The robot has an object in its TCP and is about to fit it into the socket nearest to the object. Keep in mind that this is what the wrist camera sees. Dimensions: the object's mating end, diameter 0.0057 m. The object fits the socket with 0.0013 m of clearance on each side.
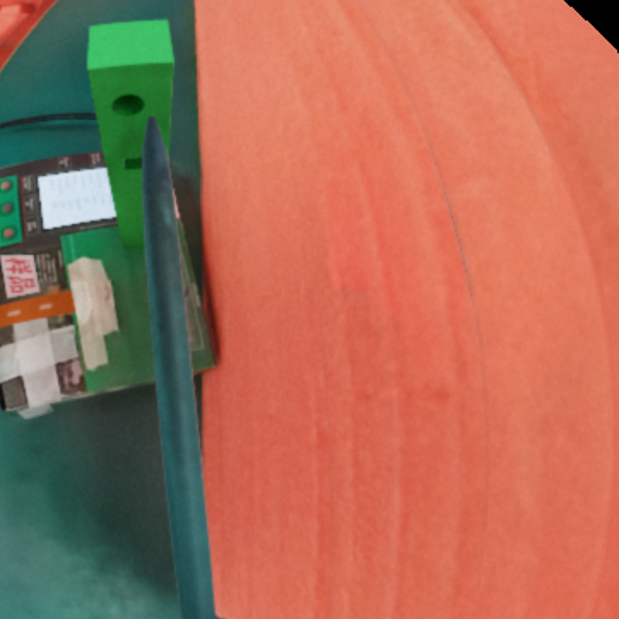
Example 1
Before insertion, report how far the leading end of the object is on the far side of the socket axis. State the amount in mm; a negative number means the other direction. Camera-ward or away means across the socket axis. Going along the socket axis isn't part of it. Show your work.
Leading end at (151, 117), socket at (128, 105)
Gap along the axis ≈ 6.4 mm
Pushed straight in, it lands at (150, 101)
Its miss has a component of 2.0 px nearer to the camera
Scale that way ≈ 2.58 px/mm
Offset = 2.0 / 2.58 = 0.8 mm
Final answer: -0.8
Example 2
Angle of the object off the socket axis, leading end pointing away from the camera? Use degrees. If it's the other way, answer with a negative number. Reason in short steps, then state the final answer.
Leading end at (151, 117)
50 mm back along its center line: (166, 293)
If it were straight, that would be at (168, 300)
The difference has a component of 6.4 px nearer to the camera
At about 1.61 px/mm, that's 6.4 / 1.61 = 4.0 mm
Its tail end leans asin(4.0 / 50) = 5° that way, so its leading end points further from the camera
Final answer: 5
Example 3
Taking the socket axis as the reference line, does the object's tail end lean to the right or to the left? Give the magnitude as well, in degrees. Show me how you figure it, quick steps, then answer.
Leading end at (151, 117)
50 mm back along its center line: (166, 293)
If it were straight, that would be at (168, 300)
The difference has a component of 2.4 px to the left
At about 5.17 px/mm, that's 2.4 / 5.17 = 0.5 mm
Its tail end leans asin(0.5 / 50) = 1° that way, so its leading end points to the right
Final answer: left, 1°
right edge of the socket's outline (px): (144, 103)
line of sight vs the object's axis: 41°
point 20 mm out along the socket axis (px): (131, 161)
